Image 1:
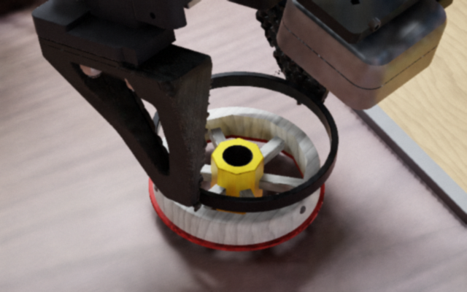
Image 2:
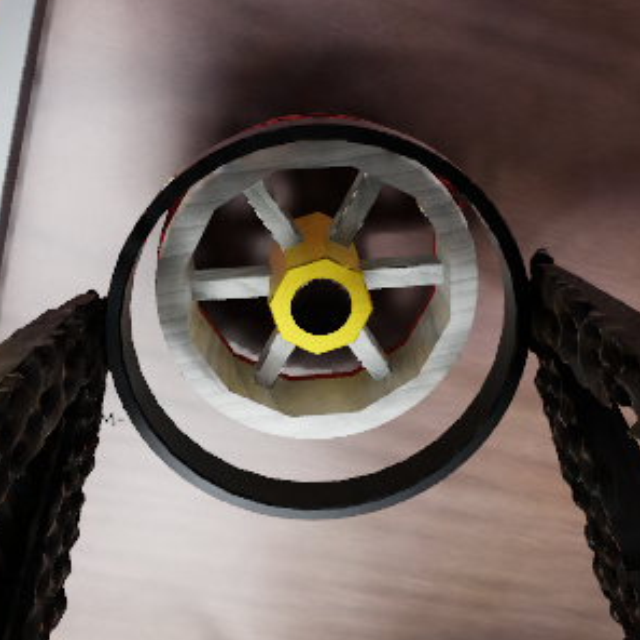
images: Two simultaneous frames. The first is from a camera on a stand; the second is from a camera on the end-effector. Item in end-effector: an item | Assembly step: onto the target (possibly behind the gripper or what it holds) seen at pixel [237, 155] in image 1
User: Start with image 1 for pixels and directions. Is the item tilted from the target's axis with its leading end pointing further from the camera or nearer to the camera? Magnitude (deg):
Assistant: 0 degrees

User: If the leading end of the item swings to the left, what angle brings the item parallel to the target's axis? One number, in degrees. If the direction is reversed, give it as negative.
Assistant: -1

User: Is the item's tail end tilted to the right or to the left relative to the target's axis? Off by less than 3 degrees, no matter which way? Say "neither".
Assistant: neither
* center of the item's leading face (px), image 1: [243, 145]
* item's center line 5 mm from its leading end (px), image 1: [244, 135]
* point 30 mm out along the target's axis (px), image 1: [239, 98]
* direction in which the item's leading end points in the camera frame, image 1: [-0.04, 0.72, 0.70]
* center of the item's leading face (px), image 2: [319, 315]
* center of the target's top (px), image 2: [321, 308]
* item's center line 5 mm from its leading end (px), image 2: [321, 331]
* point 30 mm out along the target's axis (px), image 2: [337, 424]
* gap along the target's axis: 6.9 mm
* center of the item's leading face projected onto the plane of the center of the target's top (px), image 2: [317, 295]
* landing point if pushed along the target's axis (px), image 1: [243, 157]

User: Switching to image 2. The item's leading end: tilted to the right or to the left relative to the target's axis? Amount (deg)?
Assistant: 1 degree right

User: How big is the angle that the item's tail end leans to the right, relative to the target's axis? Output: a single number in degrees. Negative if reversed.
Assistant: -1
